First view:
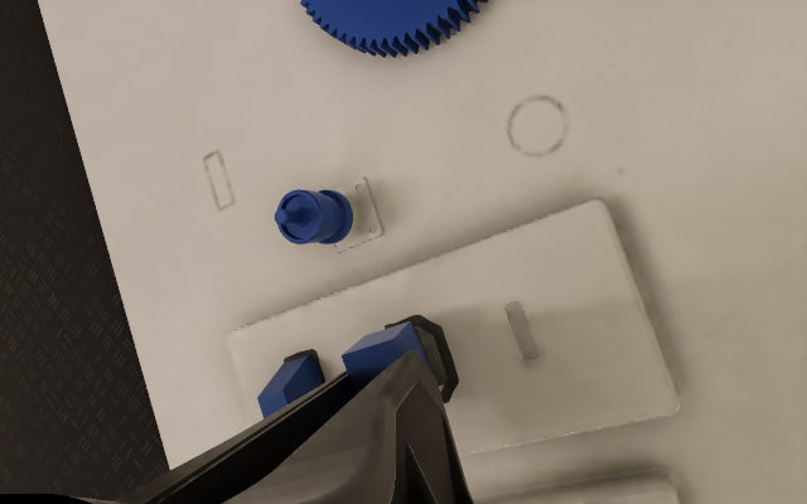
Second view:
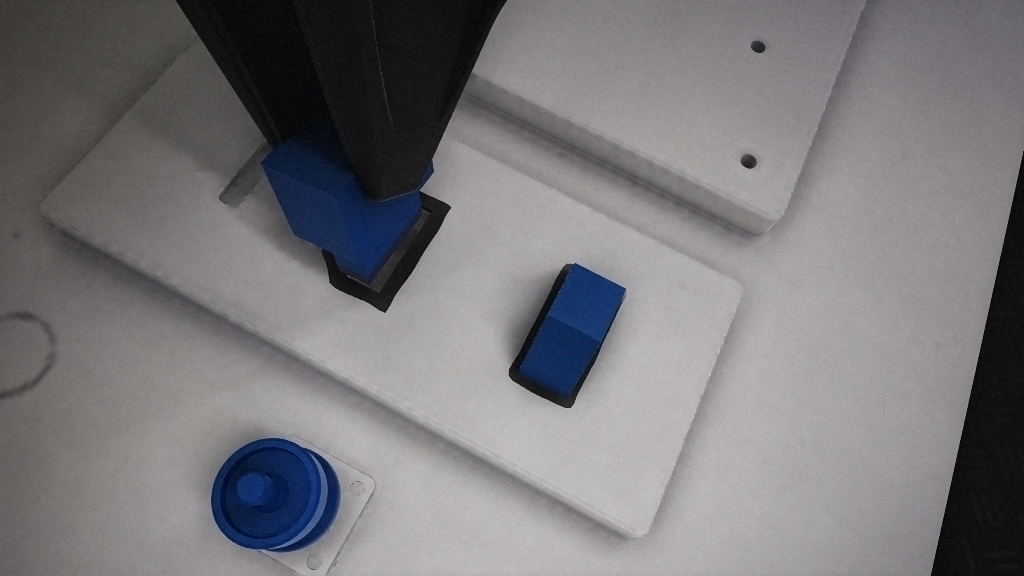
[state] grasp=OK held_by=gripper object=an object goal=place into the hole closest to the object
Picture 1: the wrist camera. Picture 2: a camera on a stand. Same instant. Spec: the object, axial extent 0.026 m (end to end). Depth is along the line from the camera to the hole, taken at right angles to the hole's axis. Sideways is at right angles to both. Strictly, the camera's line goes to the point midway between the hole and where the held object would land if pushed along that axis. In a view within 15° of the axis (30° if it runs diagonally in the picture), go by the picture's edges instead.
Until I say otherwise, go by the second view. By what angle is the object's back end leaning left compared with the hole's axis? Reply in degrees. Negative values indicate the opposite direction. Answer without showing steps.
+2

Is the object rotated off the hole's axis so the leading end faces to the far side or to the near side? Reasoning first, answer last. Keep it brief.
If it were straight, the object would be seen about 26° from end-on
It's seen about 37° from end-on
Its back end leans 37 - 26 = 11° to the far side, so its leading end points to the near side
Answer: Near side

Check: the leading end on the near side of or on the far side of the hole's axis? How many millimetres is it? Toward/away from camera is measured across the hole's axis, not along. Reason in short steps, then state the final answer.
The second view: leading end at (377,239), hole at (382,238)
The first view: leading end at (411,357), hole at (423,361)
Let g be the gap along the axis, d the offset away from the second view's camera, and s the offset to the right in the second view
s ≈ -0.9 mm
In the second view it looks 0.0 mm out along the axis: 0.44 g + 0.9 d + 0.01 s = 0.0
In the first view it looks 2.0 mm out along the axis: 0.44 g - 0.41 d + 0.8 s = 2.0
Solving: g = 4.3 mm, d = -2.1 mm
Answer: Near side, 2.1 mm
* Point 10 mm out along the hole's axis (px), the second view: (377,212)
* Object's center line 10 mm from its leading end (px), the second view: (366,202)
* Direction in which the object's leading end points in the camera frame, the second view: [-0.02, 0.51, 0.86]
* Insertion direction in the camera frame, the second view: [-0.10, 0.36, 0.93]
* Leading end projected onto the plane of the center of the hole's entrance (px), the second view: (379,249)
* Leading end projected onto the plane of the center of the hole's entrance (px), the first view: (418,354)

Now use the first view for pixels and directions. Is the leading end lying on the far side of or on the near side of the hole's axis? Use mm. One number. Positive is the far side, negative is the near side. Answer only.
+0.2
